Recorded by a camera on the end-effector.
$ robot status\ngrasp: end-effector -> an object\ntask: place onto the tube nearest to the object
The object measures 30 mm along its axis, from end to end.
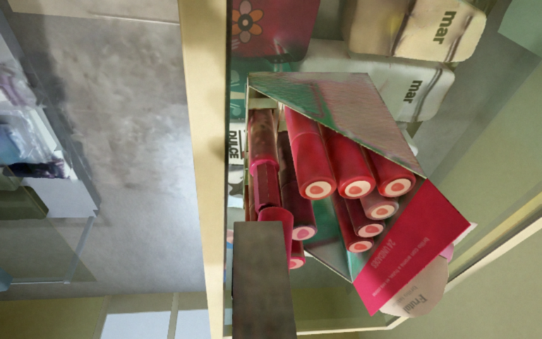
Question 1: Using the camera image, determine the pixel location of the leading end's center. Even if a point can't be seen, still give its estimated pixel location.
(276, 216)

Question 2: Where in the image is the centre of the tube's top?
(268, 210)

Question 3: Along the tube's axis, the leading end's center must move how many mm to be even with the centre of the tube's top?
5 mm

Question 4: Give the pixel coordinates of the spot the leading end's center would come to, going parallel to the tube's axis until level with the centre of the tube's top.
(275, 208)

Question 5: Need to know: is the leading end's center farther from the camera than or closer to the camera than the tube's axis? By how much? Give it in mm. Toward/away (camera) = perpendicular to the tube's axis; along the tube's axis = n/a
0 mm

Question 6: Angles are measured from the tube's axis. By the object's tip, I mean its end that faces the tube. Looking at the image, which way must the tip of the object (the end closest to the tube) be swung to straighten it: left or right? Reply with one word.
left

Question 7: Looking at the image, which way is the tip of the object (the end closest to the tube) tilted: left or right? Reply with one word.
right

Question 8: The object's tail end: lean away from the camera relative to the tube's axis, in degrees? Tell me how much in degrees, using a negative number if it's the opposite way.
-1.0

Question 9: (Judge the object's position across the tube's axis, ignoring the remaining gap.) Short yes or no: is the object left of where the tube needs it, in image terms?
No

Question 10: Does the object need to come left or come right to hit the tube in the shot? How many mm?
Left, 4 mm

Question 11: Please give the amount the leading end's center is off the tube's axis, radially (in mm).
4
